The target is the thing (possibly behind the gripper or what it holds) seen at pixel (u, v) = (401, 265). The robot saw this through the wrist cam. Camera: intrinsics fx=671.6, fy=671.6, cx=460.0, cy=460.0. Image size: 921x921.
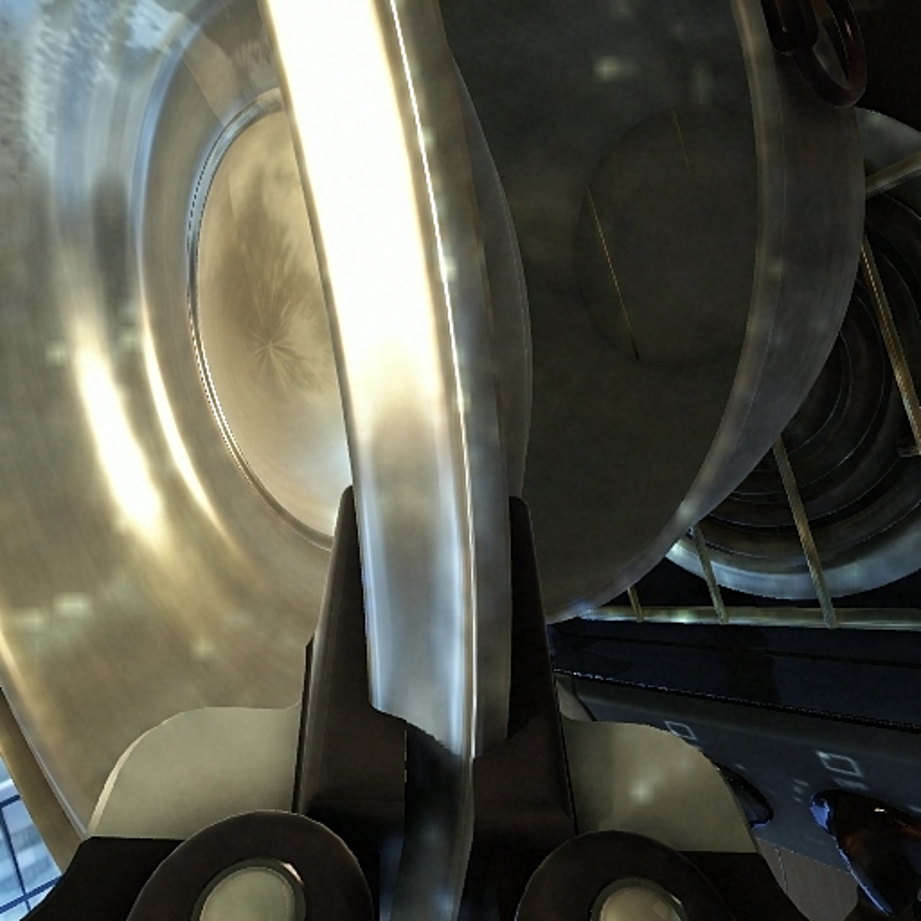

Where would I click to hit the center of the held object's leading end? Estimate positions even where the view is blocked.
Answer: [307, 339]
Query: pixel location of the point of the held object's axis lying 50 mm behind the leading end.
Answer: [99, 368]
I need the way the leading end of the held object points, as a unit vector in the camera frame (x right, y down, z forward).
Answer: [0.67, -0.24, 0.70]
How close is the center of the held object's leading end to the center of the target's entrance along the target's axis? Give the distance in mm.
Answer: 25.1 mm
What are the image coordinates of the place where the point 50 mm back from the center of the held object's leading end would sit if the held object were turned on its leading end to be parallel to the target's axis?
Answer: [89, 367]
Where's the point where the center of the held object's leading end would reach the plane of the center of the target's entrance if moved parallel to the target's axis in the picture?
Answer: [390, 329]
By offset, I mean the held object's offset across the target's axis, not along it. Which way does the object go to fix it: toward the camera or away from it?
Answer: Toward the camera, 9.0 mm.
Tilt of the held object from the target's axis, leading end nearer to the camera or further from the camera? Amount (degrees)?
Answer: Further, 8°
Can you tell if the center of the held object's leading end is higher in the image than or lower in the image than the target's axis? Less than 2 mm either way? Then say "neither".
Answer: Lower
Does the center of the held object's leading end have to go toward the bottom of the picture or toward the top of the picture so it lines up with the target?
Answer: Up
